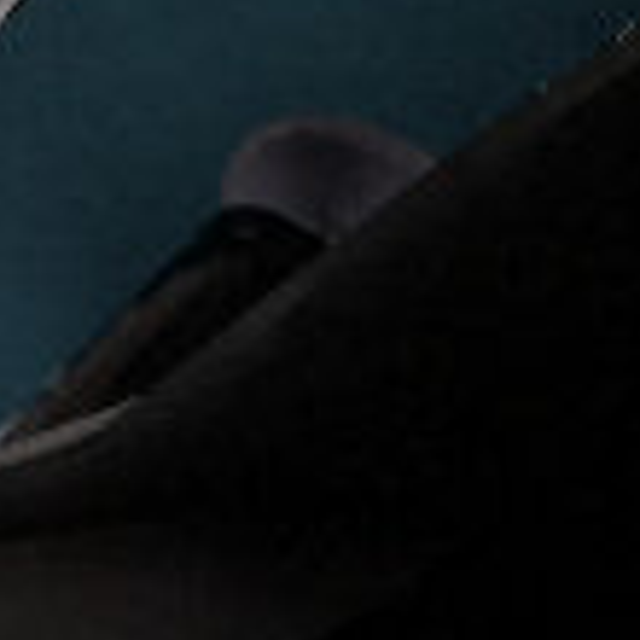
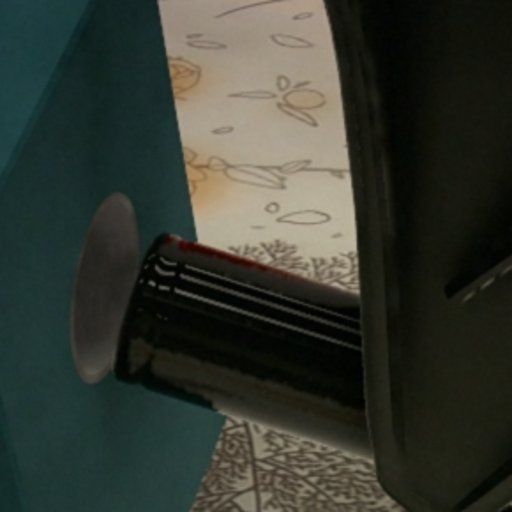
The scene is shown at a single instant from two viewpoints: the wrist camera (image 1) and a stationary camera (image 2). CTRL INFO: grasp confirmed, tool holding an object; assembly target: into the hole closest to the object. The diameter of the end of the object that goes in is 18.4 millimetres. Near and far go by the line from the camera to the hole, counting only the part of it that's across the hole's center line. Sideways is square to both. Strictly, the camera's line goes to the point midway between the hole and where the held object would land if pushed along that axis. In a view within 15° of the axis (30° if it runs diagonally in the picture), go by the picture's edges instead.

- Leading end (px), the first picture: (325, 307)

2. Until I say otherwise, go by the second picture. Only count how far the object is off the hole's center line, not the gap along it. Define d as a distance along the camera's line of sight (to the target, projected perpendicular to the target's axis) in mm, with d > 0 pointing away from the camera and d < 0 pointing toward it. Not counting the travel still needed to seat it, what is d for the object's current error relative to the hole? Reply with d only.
1

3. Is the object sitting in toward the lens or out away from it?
out
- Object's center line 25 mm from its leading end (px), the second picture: (335, 368)

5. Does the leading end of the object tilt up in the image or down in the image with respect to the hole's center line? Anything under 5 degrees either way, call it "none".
Up
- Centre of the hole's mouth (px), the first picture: (366, 268)

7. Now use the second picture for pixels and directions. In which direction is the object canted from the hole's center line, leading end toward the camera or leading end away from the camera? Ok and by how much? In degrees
Toward, 13 degrees
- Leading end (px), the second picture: (133, 303)
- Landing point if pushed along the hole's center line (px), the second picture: (107, 299)
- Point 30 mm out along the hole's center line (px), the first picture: (86, 593)
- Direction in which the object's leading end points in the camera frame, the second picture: [-0.95, -0.30, 0.02]
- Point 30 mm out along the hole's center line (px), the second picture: (350, 326)
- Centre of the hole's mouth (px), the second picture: (105, 288)
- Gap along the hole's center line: 3 mm
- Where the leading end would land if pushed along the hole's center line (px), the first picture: (350, 279)

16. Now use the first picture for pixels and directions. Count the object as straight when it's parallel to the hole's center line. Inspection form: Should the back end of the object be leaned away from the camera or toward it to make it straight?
The back end should be leaned 15° toward the camera.

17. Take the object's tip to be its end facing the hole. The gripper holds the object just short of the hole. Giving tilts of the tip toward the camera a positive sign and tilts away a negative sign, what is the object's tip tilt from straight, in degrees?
+15°
